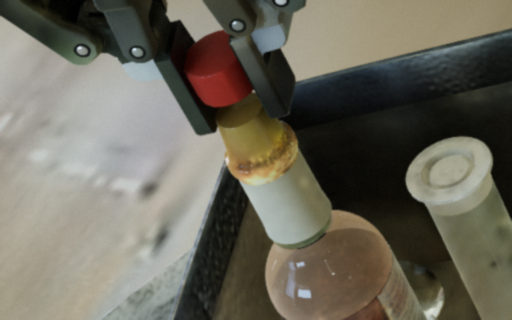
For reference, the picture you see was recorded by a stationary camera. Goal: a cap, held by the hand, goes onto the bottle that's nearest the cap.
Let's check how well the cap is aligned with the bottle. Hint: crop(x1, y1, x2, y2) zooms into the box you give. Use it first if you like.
crop(200, 50, 320, 170)
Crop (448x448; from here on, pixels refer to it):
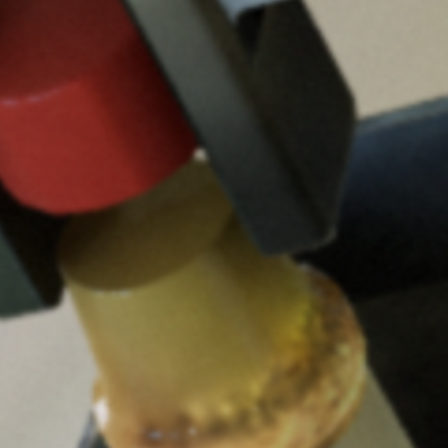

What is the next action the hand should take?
Move the cap 1.9 mm to the left and 2.6 mm nearer to the camera. Then push it straight on.
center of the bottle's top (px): (145, 223)
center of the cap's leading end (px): (114, 124)
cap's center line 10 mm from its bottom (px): (71, 45)
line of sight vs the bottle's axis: 54.1°
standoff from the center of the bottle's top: 9.8 mm
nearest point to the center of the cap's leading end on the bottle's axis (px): (104, 148)
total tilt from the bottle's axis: 0.9°
